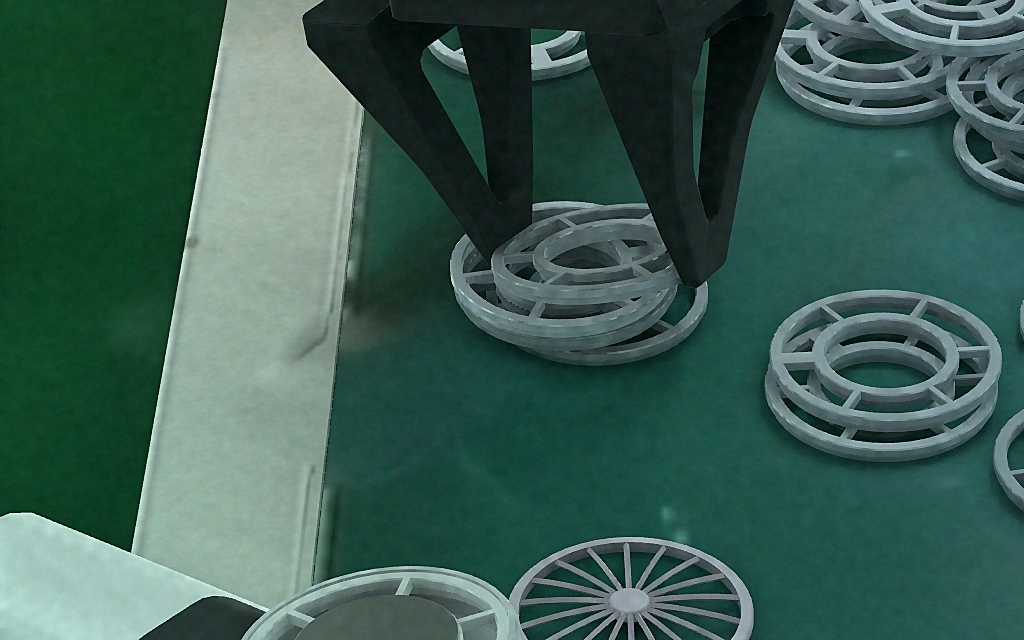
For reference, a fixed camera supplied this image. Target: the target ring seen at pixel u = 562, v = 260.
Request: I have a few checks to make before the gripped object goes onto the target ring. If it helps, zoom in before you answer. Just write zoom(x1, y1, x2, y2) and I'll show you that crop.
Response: zoom(320, 40, 920, 640)
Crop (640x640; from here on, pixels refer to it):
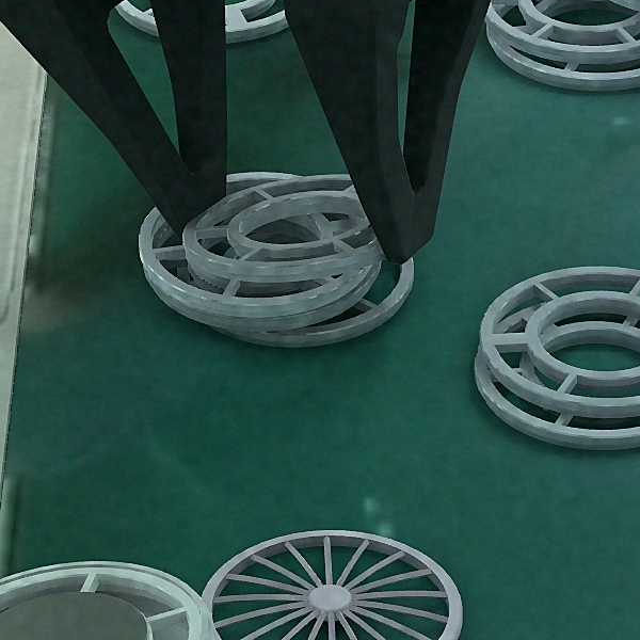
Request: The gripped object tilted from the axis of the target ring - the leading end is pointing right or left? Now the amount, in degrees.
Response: 7 deg right
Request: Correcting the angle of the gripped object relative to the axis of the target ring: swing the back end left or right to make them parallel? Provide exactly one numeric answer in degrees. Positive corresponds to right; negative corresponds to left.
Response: 7
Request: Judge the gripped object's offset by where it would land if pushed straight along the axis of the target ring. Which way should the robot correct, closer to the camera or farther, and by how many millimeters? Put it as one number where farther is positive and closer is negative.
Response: +13.2 mm
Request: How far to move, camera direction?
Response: 13.2 mm away from the camera.
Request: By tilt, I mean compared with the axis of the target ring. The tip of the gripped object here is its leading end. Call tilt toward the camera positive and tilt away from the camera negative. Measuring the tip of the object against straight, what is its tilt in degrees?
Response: +12°
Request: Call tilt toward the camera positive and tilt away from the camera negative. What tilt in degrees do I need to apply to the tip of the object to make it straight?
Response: -12°
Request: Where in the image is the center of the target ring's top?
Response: (258, 235)
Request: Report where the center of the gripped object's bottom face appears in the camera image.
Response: (306, 238)
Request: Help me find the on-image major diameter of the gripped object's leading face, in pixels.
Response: 235
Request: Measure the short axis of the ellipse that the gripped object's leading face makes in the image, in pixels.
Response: 85
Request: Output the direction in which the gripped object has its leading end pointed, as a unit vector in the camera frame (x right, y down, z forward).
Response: [0.14, 0.92, 0.37]
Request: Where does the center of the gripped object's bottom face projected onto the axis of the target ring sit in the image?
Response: (257, 205)
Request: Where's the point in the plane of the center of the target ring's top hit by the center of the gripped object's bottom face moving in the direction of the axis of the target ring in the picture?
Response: (306, 267)
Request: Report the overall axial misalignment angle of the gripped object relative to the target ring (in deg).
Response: 14
